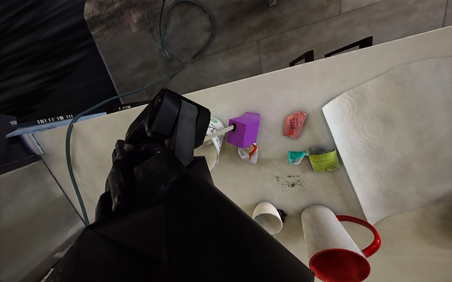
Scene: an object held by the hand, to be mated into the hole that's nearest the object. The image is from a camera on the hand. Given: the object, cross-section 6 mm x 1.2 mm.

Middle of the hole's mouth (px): [233, 127]
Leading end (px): [233, 126]
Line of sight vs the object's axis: 38°
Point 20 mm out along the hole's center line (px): [225, 129]
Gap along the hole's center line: 5.9 mm
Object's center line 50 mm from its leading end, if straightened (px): [208, 133]
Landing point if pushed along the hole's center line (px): [235, 126]
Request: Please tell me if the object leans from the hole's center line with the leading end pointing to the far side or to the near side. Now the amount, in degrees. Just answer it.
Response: Far side, 2°
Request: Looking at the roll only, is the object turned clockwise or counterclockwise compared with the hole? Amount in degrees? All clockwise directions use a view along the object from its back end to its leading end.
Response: Hard to tell from this view: somewhere between 50° clockwise and 28° counterclockwise. I'd look again from closer, or from another side.
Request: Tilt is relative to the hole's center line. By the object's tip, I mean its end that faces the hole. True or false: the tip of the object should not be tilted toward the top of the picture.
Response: True
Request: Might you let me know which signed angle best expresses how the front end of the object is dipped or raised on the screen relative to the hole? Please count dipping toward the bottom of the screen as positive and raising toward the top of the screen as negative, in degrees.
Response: -5°
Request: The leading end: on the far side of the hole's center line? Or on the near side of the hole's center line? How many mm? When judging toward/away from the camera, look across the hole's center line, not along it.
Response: Near side, 4.4 mm
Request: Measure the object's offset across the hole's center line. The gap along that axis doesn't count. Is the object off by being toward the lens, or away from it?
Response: Toward the lens, 4.4 mm.
